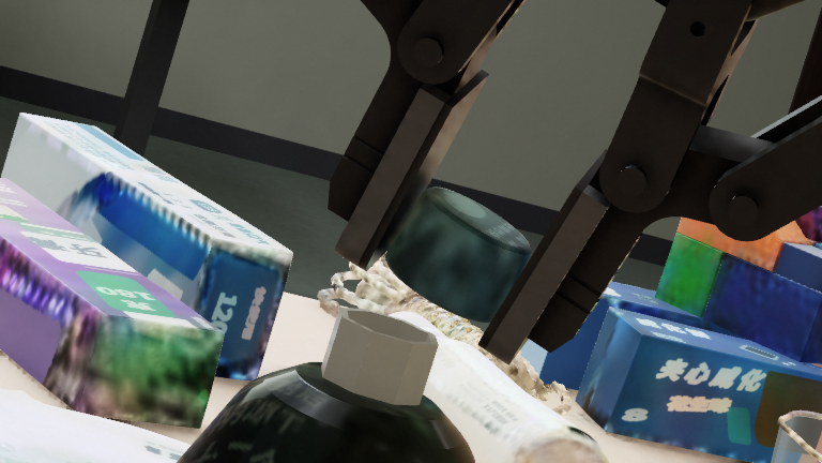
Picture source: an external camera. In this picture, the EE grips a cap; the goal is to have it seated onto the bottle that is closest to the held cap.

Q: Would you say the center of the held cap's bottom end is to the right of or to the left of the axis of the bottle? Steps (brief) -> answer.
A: Bottom at [438, 289], bottle at [389, 326]
Gap along the axis ≈ 9.3 mm
Pushed straight on, it lands at [423, 337]
Its miss has a component of 35.7 px to the right
Scale that way ≈ 5.47 px/mm
Offset = 35.7 / 5.47 = 6.5 mm
So: right

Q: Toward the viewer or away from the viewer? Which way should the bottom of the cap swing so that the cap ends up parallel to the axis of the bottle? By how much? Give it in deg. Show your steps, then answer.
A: Bottom at [438, 289]
10 mm back along its center line: [465, 243]
If it were straight, that would be at [455, 237]
The difference has a component of 0.6 px toward the viewer
At about 0.88 px/mm, that's 0.6 / 0.88 = 0.7 mm
Its tail end leans asin(0.7 / 10) = 4° that way, so its bottom points away from the viewer
So: toward, 4°

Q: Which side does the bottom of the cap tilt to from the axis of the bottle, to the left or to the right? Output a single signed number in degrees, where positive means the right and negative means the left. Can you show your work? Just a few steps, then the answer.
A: Bottom at [438, 289]
10 mm back along its center line: [465, 243]
If it were straight, that would be at [455, 237]
The difference has a component of 11.7 px to the right
At about 5.52 px/mm, that's 11.7 / 5.52 = 2.1 mm
Its tail end leans asin(2.1 / 10) = 12° that way, so its bottom points to the left
So: -12

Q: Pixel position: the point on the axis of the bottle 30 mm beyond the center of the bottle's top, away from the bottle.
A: [438, 170]

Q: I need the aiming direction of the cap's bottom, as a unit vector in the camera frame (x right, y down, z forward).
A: [-0.49, 0.84, 0.22]

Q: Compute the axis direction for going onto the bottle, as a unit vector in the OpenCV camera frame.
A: [-0.30, 0.94, 0.16]

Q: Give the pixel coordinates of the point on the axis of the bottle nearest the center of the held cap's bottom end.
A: [404, 278]
